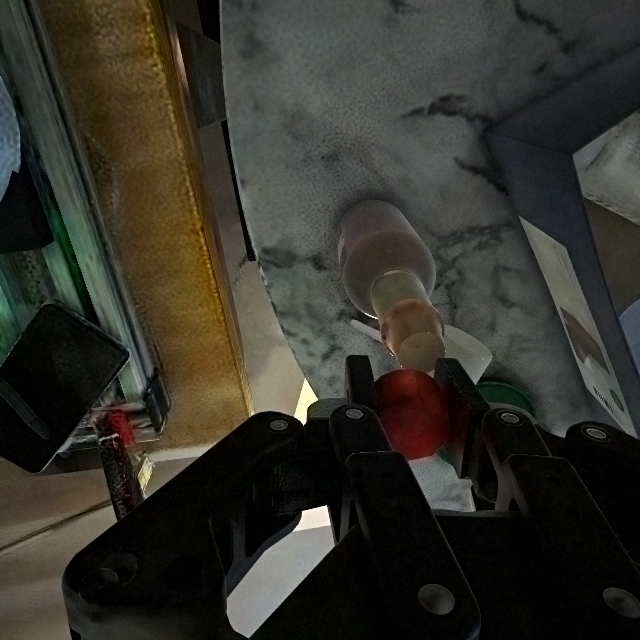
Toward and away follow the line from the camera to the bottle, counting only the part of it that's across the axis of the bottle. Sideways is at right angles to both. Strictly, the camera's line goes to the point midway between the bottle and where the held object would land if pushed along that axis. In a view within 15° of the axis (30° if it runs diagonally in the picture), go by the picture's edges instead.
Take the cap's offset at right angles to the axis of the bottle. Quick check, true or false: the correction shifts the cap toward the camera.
False
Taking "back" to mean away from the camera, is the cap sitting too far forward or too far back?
too far forward
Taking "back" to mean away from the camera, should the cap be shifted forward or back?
back
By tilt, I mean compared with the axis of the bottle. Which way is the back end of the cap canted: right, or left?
It's canted left.
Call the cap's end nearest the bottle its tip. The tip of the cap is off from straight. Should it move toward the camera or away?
away
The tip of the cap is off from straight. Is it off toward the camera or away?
toward
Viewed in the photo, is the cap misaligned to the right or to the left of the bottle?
Left
